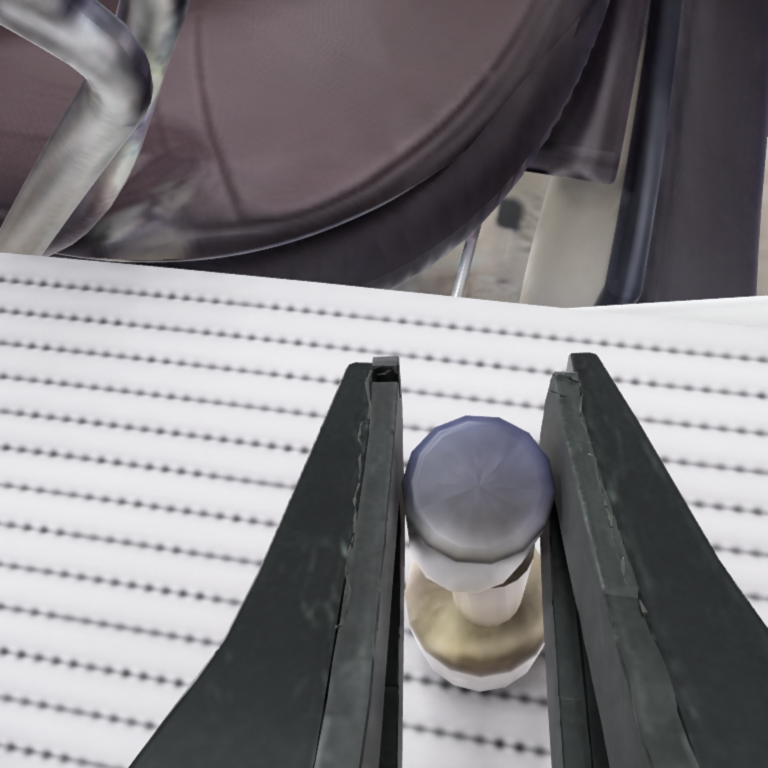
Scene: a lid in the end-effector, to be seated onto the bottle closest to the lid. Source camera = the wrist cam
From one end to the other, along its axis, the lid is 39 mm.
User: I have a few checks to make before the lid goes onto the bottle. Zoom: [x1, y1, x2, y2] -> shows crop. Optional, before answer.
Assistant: [340, 310, 640, 610]
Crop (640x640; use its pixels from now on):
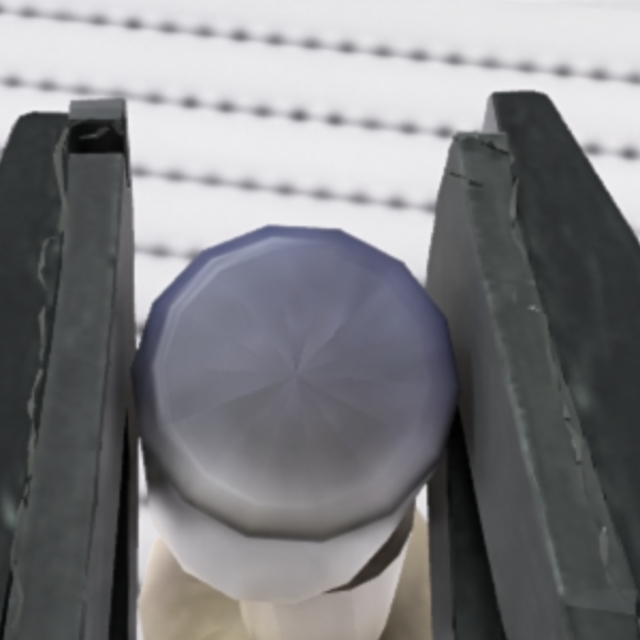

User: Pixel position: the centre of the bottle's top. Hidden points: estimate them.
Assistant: (320, 497)

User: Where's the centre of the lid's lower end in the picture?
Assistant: (271, 477)

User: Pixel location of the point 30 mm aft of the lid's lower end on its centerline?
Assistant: (288, 405)

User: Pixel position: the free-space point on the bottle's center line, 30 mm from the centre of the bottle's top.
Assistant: (328, 348)

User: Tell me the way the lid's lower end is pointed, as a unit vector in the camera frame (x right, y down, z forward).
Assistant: [0.07, 0.28, 0.96]

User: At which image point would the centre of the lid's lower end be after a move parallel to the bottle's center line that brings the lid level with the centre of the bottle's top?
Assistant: (272, 485)

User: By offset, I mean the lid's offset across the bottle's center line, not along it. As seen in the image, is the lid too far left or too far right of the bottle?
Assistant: Too far left

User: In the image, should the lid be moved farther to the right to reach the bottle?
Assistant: Yes

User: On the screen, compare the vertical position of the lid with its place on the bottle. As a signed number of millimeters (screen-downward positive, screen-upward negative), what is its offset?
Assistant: -0.8 mm

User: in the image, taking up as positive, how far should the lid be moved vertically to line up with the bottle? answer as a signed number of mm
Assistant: -0.8 mm

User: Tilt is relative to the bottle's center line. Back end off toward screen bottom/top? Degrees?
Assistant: Toward screen bottom, 8°
